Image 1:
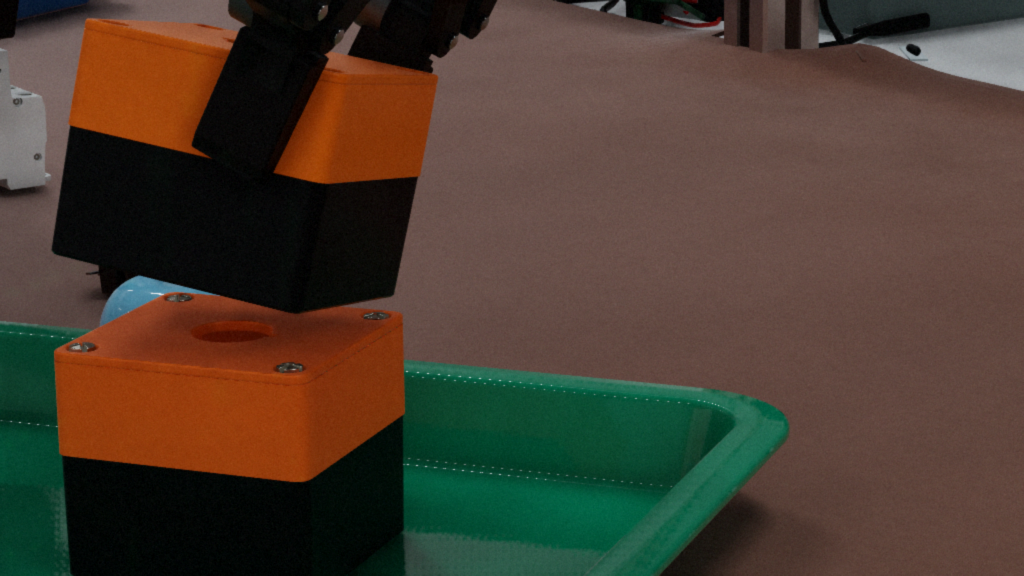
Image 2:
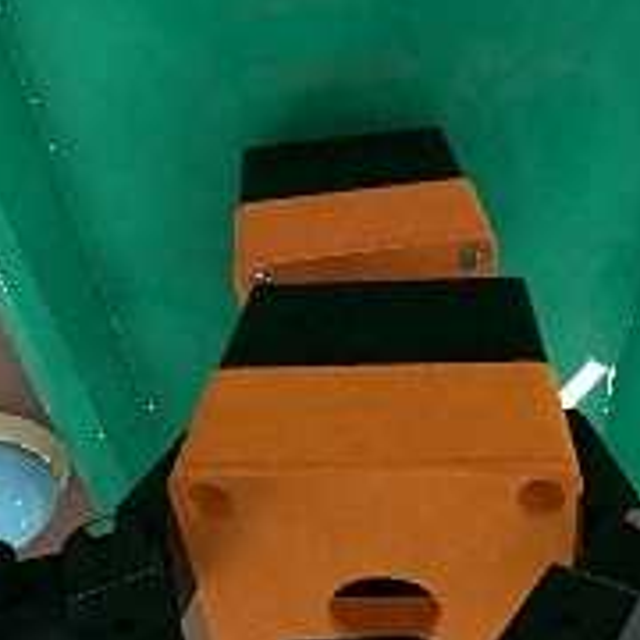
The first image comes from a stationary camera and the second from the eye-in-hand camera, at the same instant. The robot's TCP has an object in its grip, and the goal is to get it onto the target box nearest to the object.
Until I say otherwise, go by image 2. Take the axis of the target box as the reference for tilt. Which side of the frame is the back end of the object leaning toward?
Left

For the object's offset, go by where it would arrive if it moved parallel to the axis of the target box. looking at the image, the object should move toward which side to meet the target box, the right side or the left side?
the left side

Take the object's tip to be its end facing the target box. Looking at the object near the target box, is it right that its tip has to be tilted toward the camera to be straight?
Yes

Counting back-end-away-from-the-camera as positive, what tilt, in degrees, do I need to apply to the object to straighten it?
9.3 degrees
